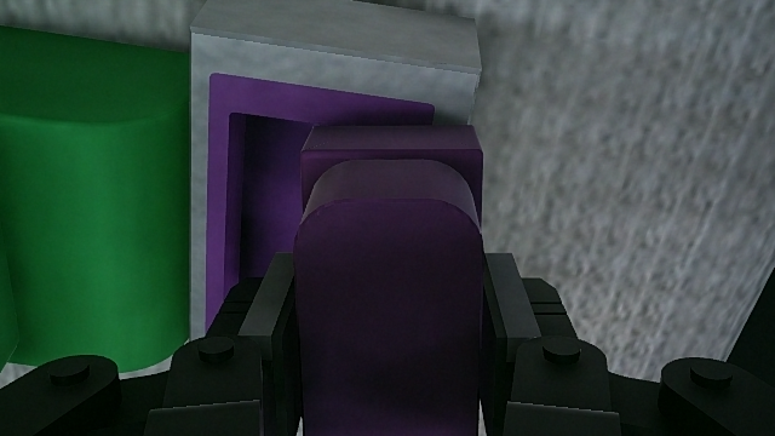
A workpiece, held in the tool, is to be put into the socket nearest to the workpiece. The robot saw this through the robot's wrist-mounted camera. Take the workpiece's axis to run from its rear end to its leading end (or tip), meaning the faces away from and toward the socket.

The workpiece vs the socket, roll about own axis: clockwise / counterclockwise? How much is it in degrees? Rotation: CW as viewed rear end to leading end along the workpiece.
9° counterclockwise

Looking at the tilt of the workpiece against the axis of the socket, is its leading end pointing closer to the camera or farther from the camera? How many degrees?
14° farther

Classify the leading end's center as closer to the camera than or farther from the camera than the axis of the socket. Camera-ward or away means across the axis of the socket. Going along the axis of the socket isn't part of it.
Closer

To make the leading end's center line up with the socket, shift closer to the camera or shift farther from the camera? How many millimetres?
5.4 mm farther
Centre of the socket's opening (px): (305, 262)
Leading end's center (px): (394, 278)
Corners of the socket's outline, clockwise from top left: (228, 111), (409, 137), (366, 383), (220, 364)
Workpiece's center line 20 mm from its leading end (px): (392, 324)
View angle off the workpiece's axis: 24°
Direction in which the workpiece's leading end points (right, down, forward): [0.02, -0.34, 0.94]
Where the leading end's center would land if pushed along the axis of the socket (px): (395, 253)
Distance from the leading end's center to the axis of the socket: 19.4 mm
